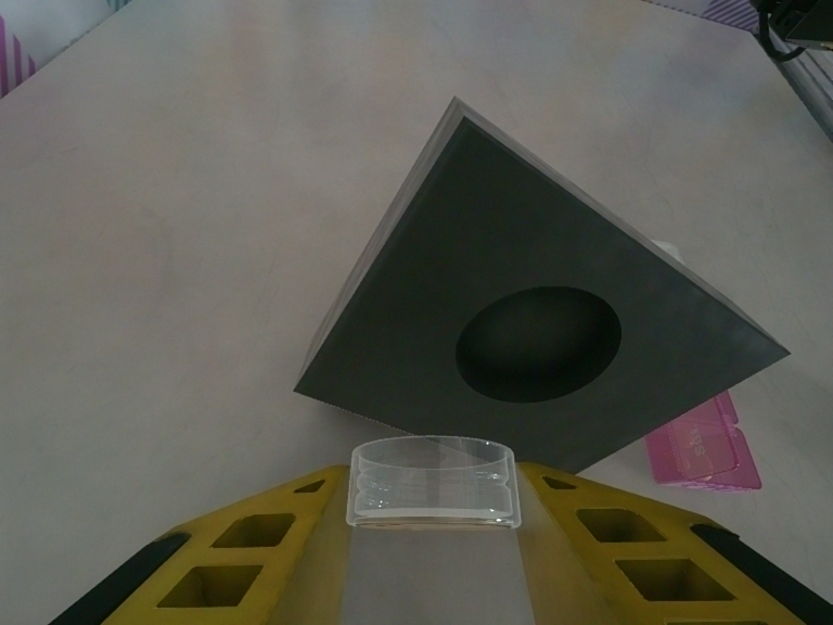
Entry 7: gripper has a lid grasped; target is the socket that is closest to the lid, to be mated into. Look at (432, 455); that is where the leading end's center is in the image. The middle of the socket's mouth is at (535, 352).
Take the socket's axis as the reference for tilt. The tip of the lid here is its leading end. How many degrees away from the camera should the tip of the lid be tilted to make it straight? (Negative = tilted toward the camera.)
18°
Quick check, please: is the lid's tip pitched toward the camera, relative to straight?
Yes
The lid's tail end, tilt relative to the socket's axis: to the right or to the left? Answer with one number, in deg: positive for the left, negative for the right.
4
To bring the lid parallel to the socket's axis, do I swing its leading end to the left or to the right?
left
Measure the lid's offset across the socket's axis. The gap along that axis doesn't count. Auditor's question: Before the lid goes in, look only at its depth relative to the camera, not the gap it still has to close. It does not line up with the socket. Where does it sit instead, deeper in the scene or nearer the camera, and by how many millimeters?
Deeper in the scene, 13.9 mm
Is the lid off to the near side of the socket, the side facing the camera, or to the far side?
far
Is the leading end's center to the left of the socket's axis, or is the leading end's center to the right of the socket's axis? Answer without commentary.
left
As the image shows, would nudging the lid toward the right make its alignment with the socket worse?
No
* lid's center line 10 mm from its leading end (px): (432, 501)
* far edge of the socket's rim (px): (536, 402)
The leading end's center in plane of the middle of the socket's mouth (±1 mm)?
no
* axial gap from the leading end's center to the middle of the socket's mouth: 16.0 mm
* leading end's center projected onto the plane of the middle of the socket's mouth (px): (430, 402)
